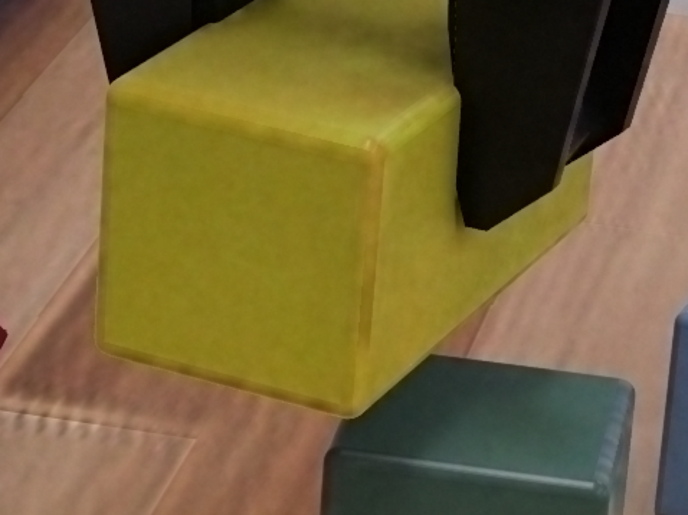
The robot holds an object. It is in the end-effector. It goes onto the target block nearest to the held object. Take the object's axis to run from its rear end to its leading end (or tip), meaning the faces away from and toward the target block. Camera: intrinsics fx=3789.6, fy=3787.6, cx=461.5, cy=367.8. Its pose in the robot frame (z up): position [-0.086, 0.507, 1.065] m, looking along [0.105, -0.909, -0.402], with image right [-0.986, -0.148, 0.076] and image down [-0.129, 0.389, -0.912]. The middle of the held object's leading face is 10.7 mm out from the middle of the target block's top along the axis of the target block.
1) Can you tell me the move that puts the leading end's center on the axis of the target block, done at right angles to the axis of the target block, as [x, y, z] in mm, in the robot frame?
[-14.9, 2.9, 0.0]

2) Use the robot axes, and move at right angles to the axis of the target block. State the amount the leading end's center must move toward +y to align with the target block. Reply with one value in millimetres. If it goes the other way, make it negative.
2.9

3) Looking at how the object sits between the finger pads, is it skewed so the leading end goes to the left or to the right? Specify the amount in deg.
left, 1°

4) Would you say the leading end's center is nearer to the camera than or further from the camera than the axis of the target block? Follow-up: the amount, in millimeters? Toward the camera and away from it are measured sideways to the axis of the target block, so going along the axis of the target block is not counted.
further, 4.8 mm

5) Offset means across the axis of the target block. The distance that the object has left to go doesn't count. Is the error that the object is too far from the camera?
Yes

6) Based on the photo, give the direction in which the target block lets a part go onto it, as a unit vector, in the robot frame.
[0.00, 0.00, -1.00]

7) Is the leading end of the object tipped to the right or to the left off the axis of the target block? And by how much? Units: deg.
0°

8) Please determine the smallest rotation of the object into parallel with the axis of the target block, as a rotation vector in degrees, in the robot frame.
[1, 1, 0]

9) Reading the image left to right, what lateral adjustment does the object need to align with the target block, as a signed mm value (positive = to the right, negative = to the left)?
+14.5 mm

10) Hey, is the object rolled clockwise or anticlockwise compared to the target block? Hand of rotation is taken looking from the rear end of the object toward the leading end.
clockwise

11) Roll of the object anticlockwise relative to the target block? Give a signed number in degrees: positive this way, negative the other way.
-15

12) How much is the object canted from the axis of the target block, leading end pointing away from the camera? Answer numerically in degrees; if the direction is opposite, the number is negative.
1
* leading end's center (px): (352, 286)
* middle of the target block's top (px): (484, 411)
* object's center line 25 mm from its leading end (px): (370, 57)
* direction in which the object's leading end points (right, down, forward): [-0.08, 0.90, 0.42]
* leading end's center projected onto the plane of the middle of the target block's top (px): (345, 381)
